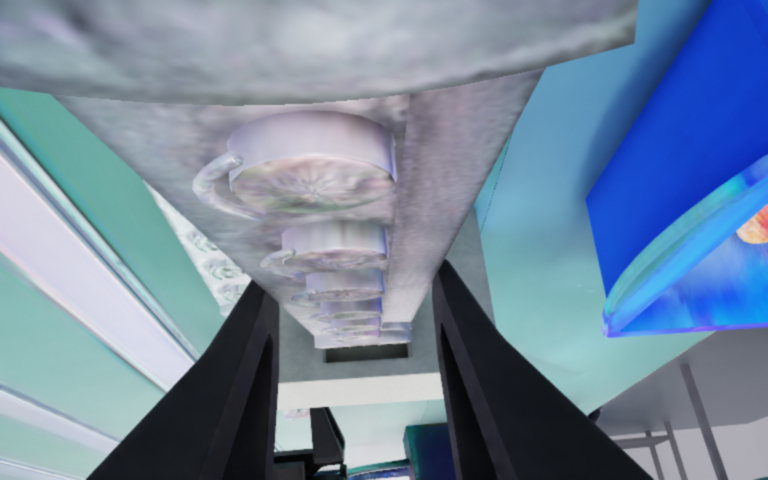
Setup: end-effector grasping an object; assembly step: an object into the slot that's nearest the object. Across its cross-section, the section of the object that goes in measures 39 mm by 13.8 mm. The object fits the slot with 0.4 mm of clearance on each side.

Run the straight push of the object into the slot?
No. Swing the object's tail end 14 degrees further from the camera, pivoting on its leading end. Move the object 2 mm to the right. Then slide it straight in.
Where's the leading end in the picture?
(362, 329)
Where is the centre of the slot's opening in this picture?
(367, 344)
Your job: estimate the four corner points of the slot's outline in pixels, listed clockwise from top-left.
(322, 331), (410, 326), (413, 357), (322, 363)
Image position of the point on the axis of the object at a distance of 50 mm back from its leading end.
(359, 313)
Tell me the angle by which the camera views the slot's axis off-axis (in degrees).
19 degrees
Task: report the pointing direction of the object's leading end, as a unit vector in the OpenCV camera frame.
[-0.01, 0.25, 0.97]
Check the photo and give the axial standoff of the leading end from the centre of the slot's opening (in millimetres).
19 mm
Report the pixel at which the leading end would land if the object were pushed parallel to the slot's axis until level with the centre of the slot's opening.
(363, 344)
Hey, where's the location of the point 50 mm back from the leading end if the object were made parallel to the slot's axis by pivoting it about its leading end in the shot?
(361, 278)
